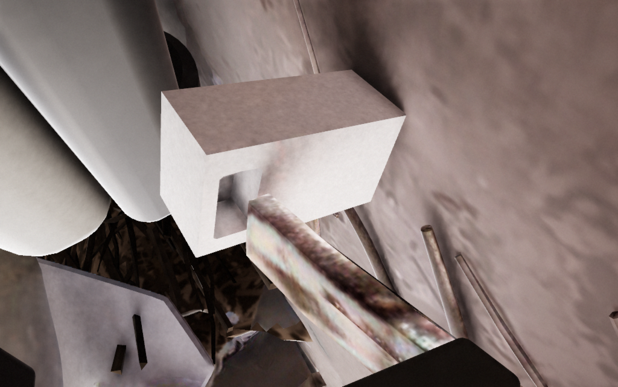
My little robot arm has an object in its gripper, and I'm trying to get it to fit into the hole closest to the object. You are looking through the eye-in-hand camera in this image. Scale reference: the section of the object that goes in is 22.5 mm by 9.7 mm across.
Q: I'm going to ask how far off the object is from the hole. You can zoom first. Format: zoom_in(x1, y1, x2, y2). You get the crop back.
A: zoom_in(70, 17, 440, 387)
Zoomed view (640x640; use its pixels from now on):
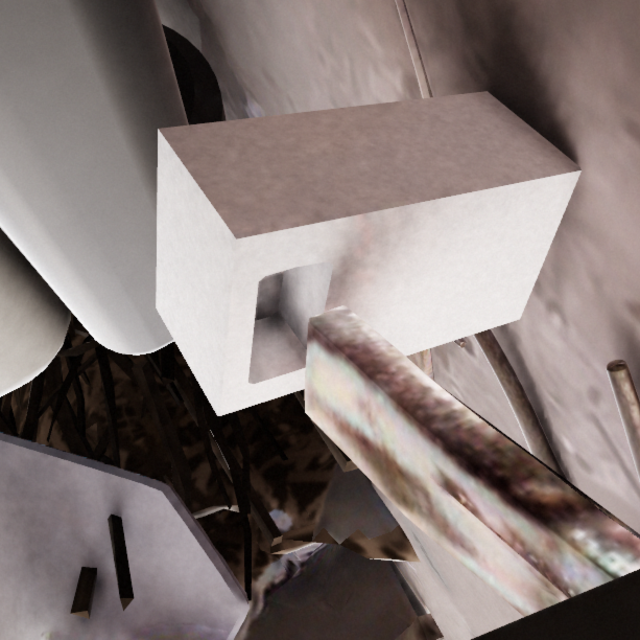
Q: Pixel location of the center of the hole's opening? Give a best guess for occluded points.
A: [289, 324]
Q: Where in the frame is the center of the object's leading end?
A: [320, 355]
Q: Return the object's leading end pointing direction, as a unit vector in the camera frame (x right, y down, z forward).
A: [-0.68, -0.50, 0.54]
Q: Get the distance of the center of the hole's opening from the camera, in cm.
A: 14.6 cm
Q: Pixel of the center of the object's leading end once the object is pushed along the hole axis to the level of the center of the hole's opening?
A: [313, 344]
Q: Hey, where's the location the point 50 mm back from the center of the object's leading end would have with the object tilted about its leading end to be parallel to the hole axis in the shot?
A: [476, 573]
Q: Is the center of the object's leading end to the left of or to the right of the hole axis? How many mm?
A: Right, 1.4 mm
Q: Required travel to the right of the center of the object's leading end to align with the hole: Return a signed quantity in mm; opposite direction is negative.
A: -1.4
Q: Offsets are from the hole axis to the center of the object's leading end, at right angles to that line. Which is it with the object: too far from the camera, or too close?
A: Too far from the camera, 9.4 mm.
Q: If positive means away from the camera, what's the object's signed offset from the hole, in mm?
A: +9.4 mm
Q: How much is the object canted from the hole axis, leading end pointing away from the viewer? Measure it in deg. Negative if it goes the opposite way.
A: 2
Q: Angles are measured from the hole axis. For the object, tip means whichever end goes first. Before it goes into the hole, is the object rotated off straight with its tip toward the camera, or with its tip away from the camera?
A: It's rotated with its tip away from the camera.
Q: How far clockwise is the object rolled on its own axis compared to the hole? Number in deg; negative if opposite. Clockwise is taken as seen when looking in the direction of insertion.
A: 1
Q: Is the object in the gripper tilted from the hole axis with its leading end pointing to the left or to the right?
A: Left
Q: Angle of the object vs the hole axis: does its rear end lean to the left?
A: No
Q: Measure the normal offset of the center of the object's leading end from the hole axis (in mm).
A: 9.5 mm
